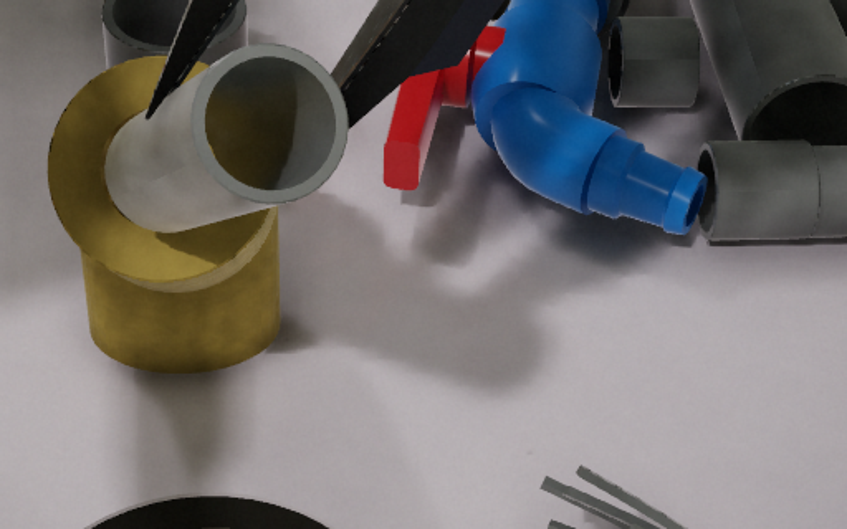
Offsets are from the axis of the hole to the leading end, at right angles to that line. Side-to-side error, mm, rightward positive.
1.5 mm
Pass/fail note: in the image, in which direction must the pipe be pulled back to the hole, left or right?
Left
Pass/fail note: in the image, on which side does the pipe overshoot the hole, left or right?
Right
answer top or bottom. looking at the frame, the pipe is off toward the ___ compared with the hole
bottom
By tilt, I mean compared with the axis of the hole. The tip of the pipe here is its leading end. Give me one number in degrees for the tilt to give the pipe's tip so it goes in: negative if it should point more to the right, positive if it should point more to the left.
-13.6°
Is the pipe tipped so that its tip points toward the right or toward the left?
Its tip points toward the left.
